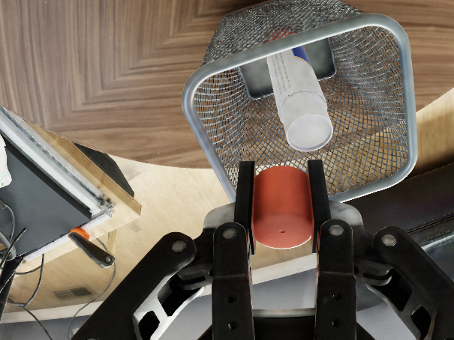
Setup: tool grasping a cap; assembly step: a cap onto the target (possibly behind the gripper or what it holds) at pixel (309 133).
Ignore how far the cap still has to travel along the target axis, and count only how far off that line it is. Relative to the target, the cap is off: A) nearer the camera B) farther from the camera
B
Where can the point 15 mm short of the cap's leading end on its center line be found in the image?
x=282, y=211
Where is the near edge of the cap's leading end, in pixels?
x=276, y=165
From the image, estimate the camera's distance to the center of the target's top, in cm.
18.5 cm
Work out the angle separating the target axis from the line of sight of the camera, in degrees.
39.9
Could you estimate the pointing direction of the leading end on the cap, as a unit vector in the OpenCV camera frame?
[0.03, -0.62, 0.79]
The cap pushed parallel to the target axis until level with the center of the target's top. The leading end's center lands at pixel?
x=276, y=155
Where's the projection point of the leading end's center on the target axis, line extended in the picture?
x=319, y=164
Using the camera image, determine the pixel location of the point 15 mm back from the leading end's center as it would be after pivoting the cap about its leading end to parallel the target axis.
x=286, y=211
